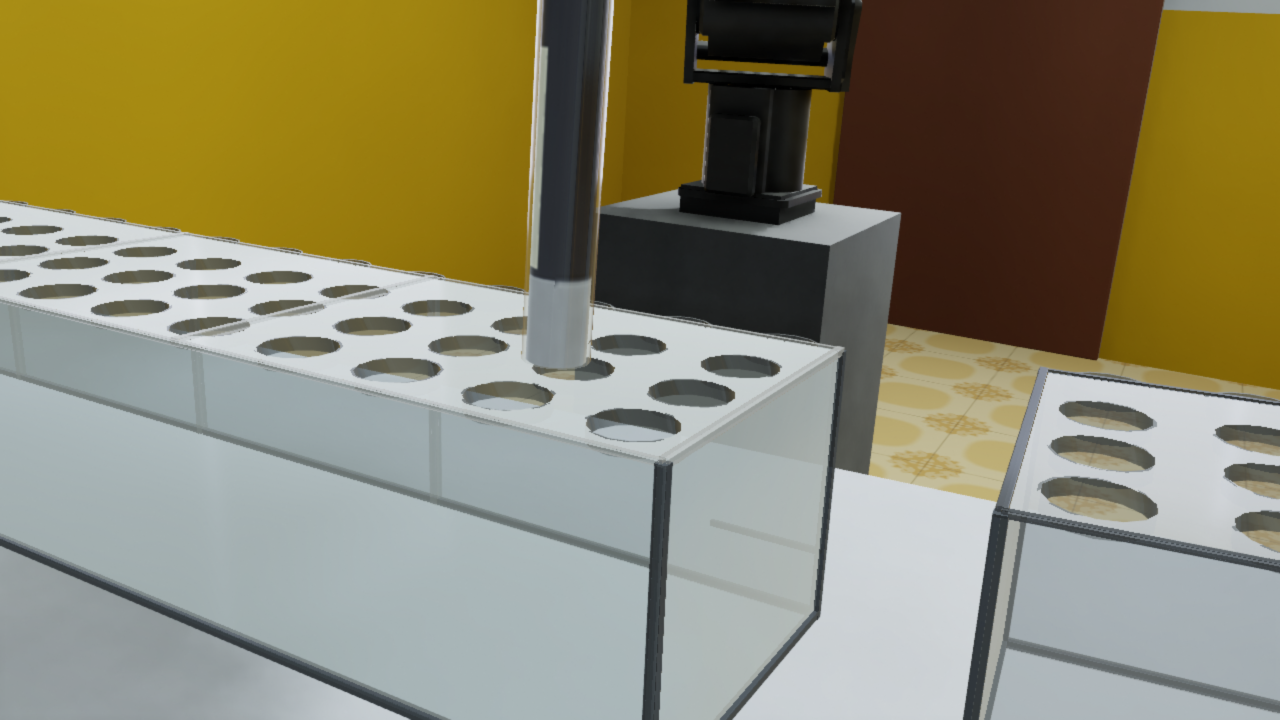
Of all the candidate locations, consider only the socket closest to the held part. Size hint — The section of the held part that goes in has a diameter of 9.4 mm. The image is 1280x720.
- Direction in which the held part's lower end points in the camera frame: [-0.08, 0.95, 0.30]
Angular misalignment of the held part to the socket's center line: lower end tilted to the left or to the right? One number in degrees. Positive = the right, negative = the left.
-1.1
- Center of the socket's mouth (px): (573, 368)
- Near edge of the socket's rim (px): (573, 381)
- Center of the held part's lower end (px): (555, 359)
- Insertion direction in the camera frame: [-0.06, 0.96, 0.29]
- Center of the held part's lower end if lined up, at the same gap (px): (574, 351)
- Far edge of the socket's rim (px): (573, 356)
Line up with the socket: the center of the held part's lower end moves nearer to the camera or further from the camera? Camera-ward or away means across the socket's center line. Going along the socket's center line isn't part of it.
Further
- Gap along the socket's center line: 0.26 cm
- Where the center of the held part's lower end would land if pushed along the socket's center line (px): (555, 377)
